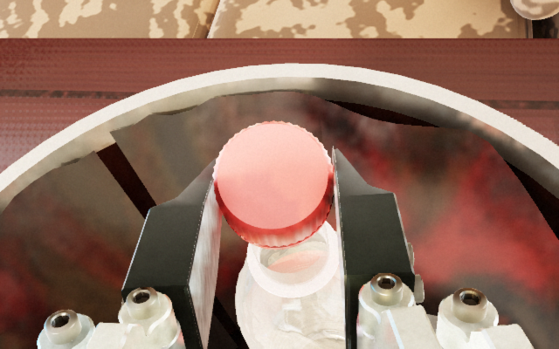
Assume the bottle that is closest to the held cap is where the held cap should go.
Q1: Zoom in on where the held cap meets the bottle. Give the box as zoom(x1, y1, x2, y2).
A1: zoom(130, 29, 450, 349)
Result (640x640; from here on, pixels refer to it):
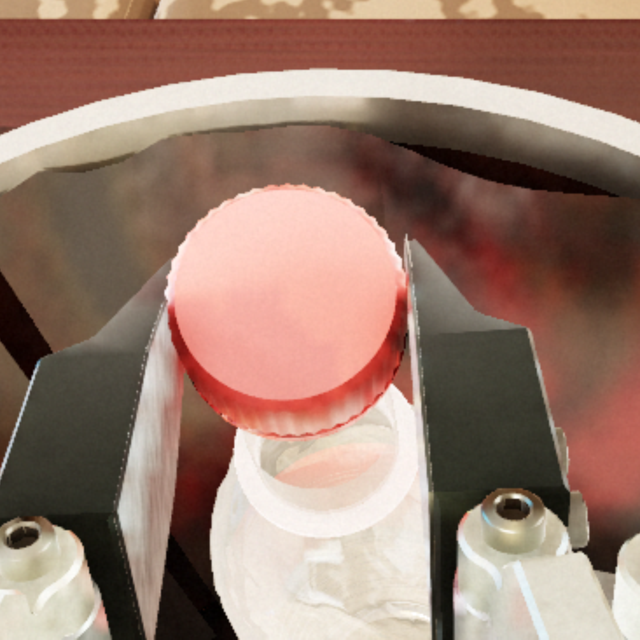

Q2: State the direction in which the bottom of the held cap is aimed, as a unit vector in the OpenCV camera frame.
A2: [0.06, 0.32, 0.95]

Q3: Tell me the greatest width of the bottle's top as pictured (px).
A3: 189 px

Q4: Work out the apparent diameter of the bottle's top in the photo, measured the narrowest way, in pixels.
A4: 169 px

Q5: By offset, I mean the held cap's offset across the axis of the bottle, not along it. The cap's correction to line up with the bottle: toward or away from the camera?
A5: Away

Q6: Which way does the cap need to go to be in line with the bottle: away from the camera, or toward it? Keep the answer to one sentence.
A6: It needs to go away from the camera.

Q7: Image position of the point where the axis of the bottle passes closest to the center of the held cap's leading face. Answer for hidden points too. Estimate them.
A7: (286, 309)

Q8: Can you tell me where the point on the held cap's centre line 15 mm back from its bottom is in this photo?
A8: (285, 297)

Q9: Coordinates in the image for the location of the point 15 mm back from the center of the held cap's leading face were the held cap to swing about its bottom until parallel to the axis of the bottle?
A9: (276, 272)

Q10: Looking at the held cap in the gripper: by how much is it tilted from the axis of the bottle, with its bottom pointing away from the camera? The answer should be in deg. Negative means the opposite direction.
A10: 15

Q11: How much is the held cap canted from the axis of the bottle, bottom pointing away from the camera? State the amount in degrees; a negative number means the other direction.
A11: 15

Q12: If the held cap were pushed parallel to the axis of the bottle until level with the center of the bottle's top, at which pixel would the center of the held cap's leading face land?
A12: (332, 463)

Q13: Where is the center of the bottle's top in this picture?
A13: (325, 444)
